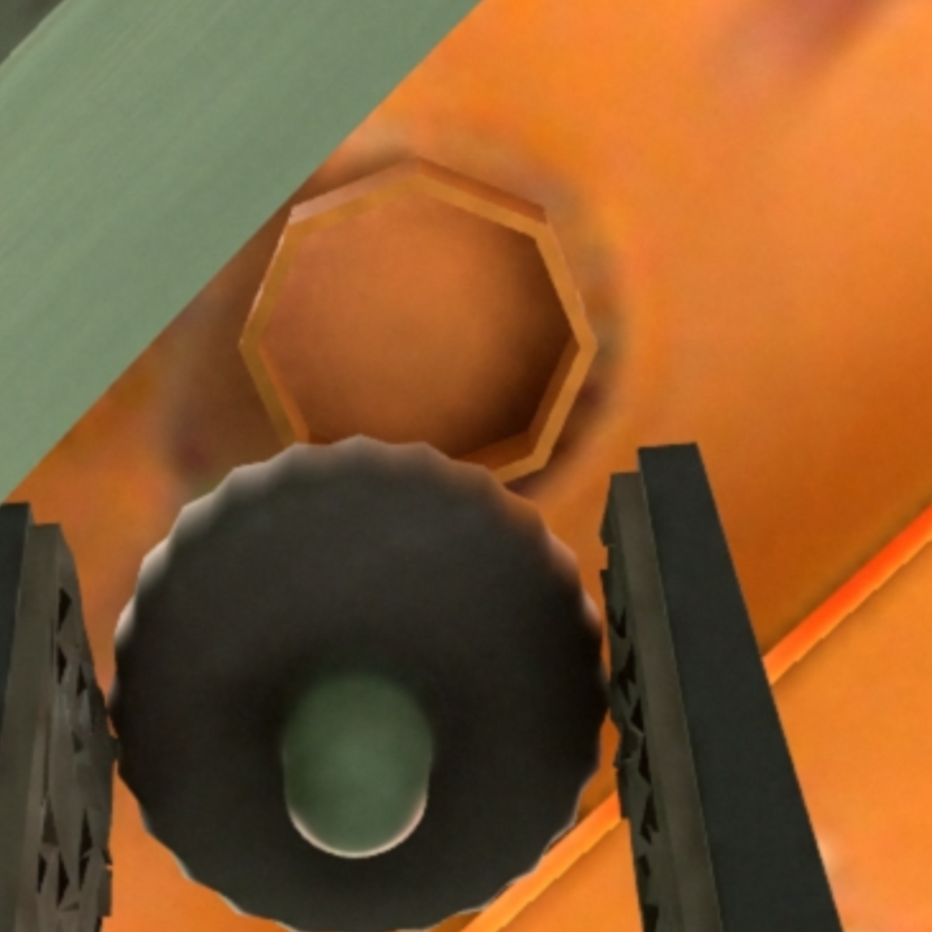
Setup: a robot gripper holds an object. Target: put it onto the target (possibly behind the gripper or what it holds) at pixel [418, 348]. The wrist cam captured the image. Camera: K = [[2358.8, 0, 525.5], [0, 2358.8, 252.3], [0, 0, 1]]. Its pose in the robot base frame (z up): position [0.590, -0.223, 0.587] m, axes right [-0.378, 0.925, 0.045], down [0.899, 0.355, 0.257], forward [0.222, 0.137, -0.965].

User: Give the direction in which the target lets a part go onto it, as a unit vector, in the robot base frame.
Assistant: [0.00, 0.00, -1.00]
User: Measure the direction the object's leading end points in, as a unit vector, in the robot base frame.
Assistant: [0.06, 0.02, -1.00]
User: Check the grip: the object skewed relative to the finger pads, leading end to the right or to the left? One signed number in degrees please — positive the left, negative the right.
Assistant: 0
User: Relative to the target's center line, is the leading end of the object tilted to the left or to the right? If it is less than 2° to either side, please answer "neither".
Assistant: neither
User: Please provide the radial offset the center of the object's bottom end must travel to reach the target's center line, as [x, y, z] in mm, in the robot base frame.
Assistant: [-15.0, -1.4, 0.0]
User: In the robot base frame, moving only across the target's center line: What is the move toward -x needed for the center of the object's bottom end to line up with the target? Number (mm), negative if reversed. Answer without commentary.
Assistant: +15
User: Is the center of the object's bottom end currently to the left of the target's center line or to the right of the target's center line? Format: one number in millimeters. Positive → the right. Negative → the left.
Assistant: -4
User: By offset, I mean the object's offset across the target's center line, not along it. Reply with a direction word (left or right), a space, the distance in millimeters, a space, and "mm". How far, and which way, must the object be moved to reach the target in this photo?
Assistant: right 4 mm
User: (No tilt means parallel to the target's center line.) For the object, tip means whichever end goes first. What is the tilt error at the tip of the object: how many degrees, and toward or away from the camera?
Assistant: 4° away from the camera
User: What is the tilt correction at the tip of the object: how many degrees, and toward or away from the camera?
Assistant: 4° toward the camera
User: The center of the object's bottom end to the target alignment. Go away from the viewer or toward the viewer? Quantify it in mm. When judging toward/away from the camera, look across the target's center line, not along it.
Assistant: toward, 15 mm
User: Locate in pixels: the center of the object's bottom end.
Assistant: (361, 666)
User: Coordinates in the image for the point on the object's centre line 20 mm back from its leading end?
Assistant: (356, 778)
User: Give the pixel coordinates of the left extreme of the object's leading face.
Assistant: (115, 662)
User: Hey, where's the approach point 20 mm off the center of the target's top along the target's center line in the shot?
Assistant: (419, 424)
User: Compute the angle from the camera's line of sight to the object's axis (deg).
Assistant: 21°
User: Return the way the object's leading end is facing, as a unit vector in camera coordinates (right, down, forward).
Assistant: [-0.05, -0.19, 0.98]
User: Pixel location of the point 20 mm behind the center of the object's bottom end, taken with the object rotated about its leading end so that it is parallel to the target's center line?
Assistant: (354, 797)
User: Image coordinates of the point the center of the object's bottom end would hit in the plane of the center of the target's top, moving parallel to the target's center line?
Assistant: (370, 507)
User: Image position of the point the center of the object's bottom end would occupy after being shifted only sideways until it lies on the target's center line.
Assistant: (419, 481)
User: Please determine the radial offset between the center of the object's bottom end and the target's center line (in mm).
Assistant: 15 mm
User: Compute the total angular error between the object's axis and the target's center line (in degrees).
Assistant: 4°
